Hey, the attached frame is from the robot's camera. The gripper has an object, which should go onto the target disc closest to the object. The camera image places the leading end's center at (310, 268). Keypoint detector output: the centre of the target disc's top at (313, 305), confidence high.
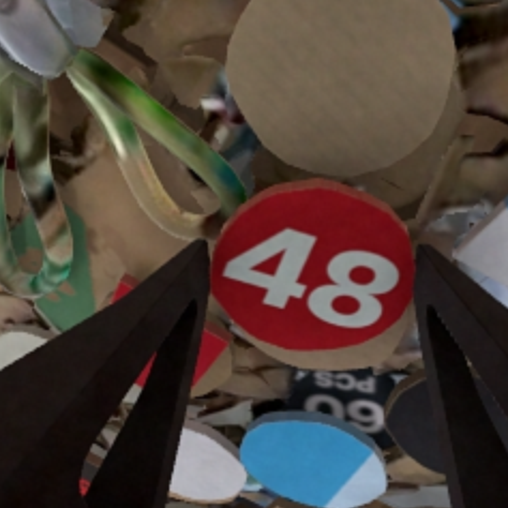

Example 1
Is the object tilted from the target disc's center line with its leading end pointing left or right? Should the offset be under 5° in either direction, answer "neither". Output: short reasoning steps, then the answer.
Leading end at (310, 268)
10 mm back along its center line: (310, 296)
If it were straight, that would be at (304, 295)
The difference has a component of 6.2 px right
At about 3.98 px/mm, that's 6.2 / 3.98 = 1.6 mm
Its tail end leans asin(1.6 / 10) = 9° that way, so its leading end points left
Answer: left
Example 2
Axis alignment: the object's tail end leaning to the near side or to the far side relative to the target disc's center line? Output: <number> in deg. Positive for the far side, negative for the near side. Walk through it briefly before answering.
If it were straight, the object would be seen about 43° from end-on
It's seen about 42° from end-on
Its tail end leans 43 - 42 = 1° to the near side, so its leading end points to the far side
Answer: -1
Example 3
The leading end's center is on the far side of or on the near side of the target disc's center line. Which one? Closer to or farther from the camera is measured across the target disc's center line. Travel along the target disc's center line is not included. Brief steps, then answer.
Leading end at (310, 268), target disc at (313, 305)
Gap along the axis ≈ 7.9 mm
Pushed straight on, it lands at (315, 249)
Its miss has a component of 54.8 px to the near side
Scale that way ≈ 2.49 px/mm
Offset = 54.8 / 2.49 = 22.0 mm
Answer: near side
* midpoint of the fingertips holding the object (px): (311, 259)
